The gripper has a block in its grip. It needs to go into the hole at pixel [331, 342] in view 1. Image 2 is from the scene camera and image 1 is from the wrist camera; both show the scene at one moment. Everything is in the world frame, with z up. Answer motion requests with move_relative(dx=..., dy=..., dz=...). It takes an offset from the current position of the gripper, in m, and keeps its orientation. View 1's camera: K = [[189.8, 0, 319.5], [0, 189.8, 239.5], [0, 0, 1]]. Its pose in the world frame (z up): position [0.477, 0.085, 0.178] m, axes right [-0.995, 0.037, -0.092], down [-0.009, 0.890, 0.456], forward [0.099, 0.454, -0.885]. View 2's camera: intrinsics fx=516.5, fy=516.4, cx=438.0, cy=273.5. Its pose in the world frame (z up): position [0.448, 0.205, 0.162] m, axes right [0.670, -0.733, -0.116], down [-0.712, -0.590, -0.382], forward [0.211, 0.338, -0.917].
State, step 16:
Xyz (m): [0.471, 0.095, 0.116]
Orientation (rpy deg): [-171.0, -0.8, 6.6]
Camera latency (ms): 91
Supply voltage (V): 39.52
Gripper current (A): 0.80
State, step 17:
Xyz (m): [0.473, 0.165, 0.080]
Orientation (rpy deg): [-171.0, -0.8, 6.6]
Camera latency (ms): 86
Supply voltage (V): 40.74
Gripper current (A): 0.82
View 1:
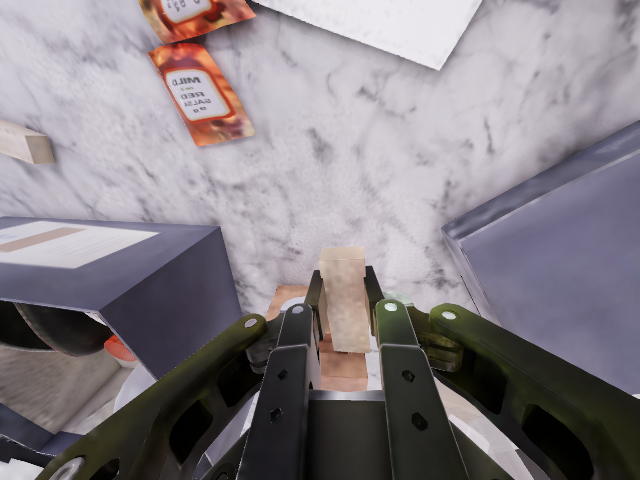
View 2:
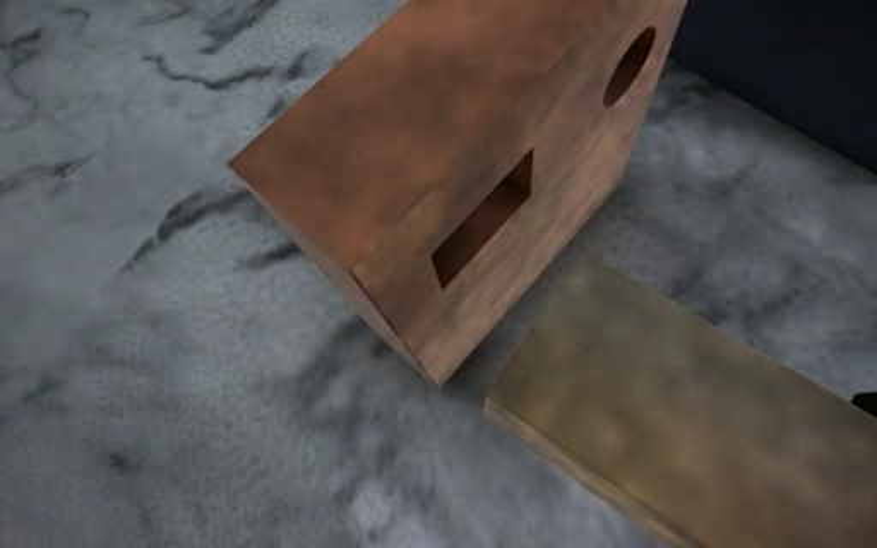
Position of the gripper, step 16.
[0.471, 0.095, 0.116]

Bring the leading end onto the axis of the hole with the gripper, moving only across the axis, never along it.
move_relative(dx=0.016, dy=0.000, dz=-0.015)

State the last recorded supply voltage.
40.74 V
